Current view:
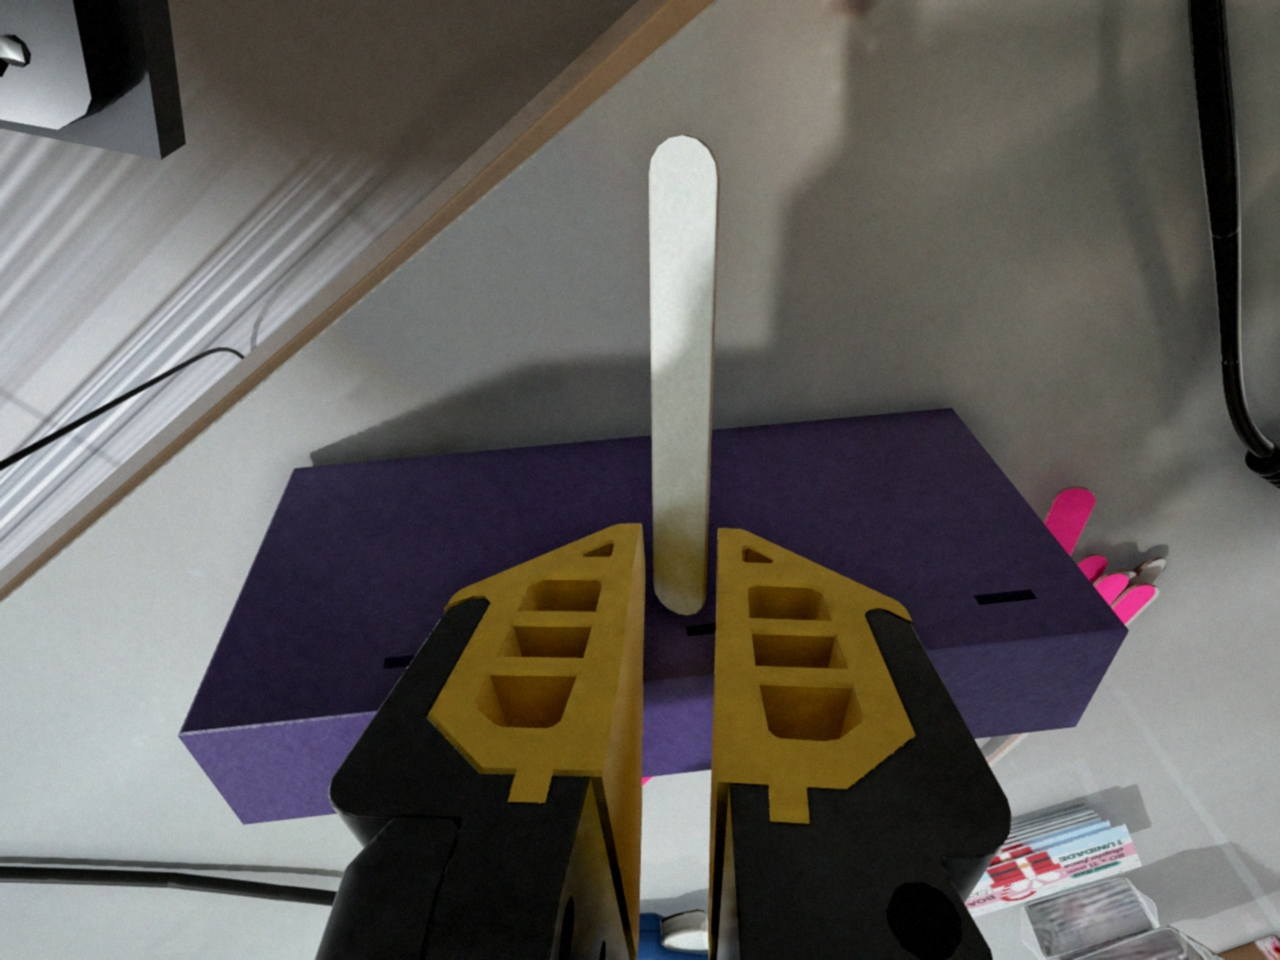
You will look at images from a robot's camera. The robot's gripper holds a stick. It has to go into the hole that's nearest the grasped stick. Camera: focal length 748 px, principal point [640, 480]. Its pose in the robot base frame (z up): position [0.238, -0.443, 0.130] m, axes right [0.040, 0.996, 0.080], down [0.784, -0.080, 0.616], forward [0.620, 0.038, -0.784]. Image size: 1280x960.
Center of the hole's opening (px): [716, 627]
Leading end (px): [679, 611]
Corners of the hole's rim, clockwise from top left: [685, 626], [745, 619], [748, 629], [687, 636]
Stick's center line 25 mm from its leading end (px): [680, 498]
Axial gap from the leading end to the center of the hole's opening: 0.4 cm
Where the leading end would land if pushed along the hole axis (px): [679, 625]
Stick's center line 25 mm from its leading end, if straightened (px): [678, 510]
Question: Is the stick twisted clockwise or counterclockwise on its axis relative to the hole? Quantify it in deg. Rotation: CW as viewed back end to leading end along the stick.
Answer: 34° clockwise
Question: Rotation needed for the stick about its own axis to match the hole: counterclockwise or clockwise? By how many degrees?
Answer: 34° counterclockwise
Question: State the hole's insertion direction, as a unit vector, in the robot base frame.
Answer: [1.00, 0.00, 0.00]
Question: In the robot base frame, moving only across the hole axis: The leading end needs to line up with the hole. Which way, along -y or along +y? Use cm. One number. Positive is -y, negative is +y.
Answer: -0.7
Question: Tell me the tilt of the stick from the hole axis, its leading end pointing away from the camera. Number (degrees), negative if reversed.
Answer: -8
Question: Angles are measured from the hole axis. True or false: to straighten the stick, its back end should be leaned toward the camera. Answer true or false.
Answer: true
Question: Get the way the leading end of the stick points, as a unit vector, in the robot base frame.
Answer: [0.99, -0.03, 0.13]
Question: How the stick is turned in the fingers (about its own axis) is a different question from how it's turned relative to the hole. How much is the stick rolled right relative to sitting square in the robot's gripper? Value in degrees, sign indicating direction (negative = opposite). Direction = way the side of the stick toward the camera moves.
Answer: -24
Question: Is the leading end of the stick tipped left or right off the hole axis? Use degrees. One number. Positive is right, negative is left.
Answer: -1
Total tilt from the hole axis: 8°
